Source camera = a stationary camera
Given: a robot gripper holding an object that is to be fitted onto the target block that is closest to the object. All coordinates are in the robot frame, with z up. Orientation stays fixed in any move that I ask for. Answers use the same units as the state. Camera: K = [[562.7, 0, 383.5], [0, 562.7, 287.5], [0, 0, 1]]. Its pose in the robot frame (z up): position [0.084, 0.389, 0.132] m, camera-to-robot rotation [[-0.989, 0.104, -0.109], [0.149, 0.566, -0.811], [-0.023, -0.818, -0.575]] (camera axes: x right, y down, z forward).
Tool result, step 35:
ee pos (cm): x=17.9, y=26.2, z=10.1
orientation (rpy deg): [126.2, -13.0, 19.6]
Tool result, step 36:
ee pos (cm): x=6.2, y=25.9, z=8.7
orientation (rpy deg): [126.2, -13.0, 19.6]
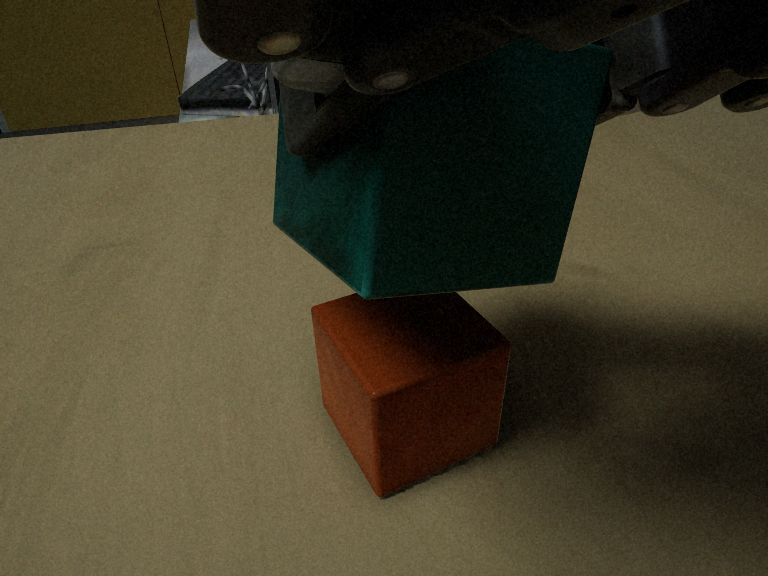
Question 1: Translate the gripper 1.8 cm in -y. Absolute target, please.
x=6.2, y=24.1, z=8.7

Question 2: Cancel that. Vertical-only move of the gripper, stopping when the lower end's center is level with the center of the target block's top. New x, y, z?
x=6.2, y=25.9, z=6.6

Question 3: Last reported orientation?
[126.2, -13.0, 19.6]

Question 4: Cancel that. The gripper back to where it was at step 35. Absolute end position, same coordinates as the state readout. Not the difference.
x=17.9, y=26.2, z=10.1
